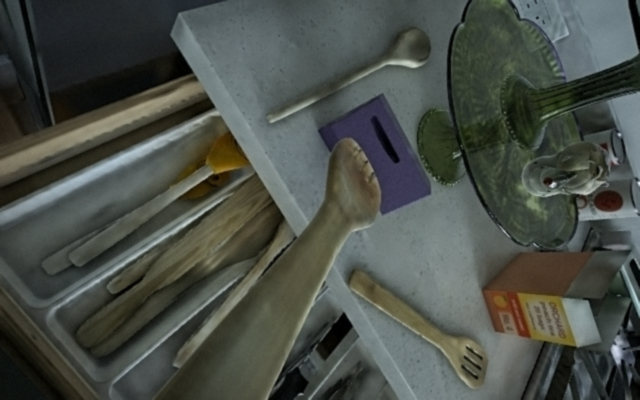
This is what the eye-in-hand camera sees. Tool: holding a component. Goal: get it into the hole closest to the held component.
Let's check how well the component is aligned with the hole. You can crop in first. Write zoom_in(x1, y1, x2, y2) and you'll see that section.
zoom_in(280, 100, 480, 300)
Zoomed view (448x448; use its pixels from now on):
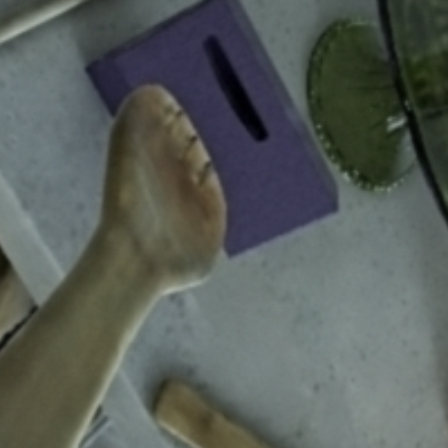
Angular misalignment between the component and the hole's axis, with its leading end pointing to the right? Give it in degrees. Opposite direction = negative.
1
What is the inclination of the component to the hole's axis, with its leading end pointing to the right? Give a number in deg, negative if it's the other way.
1
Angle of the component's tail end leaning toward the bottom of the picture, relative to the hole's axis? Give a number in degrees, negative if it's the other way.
-1
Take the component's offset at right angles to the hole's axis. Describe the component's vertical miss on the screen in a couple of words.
Too far down
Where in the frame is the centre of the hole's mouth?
(233, 90)
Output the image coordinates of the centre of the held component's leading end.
(193, 135)
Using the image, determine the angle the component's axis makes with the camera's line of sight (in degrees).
17°
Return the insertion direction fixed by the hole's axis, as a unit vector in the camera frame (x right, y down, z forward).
[0.26, -0.38, 0.89]
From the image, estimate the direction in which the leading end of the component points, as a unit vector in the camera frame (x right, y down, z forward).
[0.29, -0.36, 0.89]
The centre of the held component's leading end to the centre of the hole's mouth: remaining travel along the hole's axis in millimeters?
Unclear when looking along the axis: probably 18 to 50 mm. A look from the side would settle it.
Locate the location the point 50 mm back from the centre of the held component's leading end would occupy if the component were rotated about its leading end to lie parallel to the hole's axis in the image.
(169, 183)
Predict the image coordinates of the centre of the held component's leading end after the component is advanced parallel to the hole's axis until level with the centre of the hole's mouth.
(209, 105)
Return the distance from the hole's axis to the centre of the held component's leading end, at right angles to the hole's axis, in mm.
11 mm
